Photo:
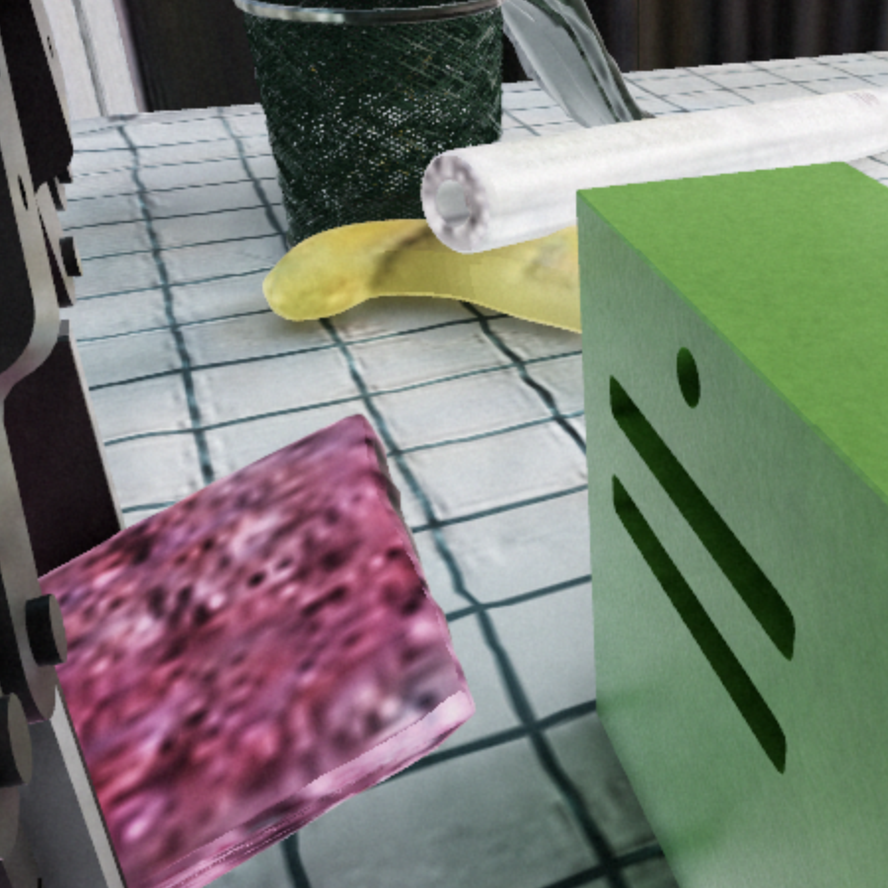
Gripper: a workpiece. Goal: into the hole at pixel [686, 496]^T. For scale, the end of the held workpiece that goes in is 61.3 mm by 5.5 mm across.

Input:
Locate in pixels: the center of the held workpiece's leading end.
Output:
(416, 532)

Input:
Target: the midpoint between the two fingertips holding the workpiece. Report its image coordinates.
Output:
(26, 752)

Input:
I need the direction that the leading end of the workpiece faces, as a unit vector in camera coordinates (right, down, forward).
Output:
[0.86, -0.48, 0.18]

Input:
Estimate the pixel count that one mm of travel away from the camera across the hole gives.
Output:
2.4

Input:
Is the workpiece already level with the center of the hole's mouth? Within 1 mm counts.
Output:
No

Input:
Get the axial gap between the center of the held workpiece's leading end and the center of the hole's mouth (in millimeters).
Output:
35.7

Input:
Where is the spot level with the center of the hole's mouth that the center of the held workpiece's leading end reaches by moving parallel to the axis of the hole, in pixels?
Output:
(697, 472)

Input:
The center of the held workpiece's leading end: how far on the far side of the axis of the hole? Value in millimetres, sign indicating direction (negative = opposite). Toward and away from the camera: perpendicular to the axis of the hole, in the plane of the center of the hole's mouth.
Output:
-6.1

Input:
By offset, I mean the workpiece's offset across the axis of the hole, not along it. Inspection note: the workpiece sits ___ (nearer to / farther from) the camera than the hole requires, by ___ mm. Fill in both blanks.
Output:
Nearer to, 6.1 mm

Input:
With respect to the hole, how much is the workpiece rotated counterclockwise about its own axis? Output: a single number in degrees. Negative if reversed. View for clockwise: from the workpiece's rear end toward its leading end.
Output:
-1

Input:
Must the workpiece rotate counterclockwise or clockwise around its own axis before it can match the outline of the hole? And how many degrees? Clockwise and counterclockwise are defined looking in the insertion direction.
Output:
1° counterclockwise

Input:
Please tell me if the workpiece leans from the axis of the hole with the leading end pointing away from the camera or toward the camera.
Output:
Toward

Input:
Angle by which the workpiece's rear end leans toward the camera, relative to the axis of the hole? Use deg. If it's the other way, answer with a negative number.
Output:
-12

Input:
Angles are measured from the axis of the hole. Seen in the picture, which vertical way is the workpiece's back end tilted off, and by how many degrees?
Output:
Down, 17°
